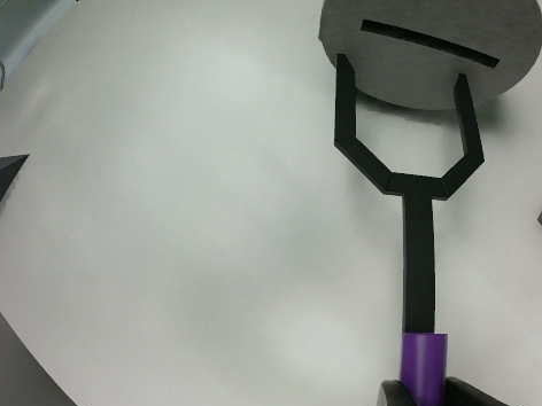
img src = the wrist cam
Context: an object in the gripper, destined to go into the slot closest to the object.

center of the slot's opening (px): x=434, y=42
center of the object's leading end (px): x=403, y=64
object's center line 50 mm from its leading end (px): x=413, y=144
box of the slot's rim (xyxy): [360, 19, 500, 68]
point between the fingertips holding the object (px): x=417, y=394
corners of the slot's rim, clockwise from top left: x=363, y=19, x=500, y=59, x=493, y=68, x=360, y=30
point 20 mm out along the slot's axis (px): x=438, y=70
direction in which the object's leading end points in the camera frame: [0.07, -0.96, 0.27]
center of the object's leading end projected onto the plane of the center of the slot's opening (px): x=403, y=59
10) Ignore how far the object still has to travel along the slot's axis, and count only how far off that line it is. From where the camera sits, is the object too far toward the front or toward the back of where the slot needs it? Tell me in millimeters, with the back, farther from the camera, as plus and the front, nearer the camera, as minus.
+11.4 mm
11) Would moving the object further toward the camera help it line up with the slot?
Yes
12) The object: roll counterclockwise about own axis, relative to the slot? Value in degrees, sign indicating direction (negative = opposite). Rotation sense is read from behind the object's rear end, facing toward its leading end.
3
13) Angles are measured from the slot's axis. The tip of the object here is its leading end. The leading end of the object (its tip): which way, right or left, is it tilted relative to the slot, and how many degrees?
Left, 4°
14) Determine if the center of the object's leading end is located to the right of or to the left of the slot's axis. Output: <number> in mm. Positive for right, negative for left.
-16.7
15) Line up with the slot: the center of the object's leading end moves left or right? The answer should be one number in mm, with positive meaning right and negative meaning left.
16.7
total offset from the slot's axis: 20.2 mm
